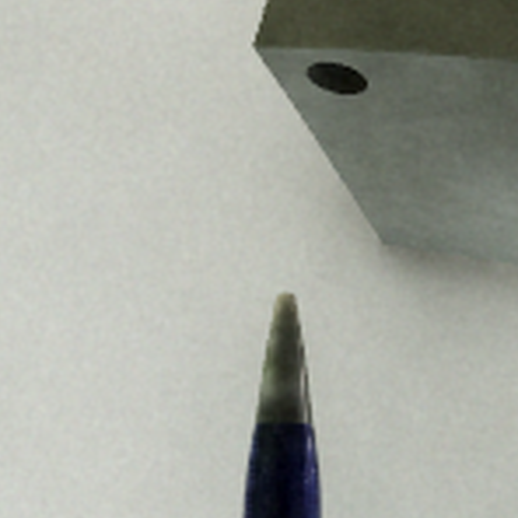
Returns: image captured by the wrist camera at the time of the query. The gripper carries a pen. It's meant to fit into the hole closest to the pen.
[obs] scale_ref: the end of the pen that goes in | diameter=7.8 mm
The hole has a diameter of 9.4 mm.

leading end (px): (286, 293)
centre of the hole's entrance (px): (336, 78)
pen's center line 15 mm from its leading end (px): (284, 396)
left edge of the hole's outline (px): (306, 71)
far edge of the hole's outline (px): (333, 92)
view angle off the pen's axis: 77 deg
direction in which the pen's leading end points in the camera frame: [0.02, -0.99, 0.11]
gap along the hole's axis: 33.0 mm
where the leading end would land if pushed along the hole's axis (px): (337, 97)
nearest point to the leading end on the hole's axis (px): (283, 282)
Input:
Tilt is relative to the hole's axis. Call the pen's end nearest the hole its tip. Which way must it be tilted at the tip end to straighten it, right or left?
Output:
right
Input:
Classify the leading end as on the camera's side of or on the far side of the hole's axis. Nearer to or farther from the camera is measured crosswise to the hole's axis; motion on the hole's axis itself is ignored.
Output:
far side
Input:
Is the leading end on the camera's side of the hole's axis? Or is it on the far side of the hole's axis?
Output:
far side
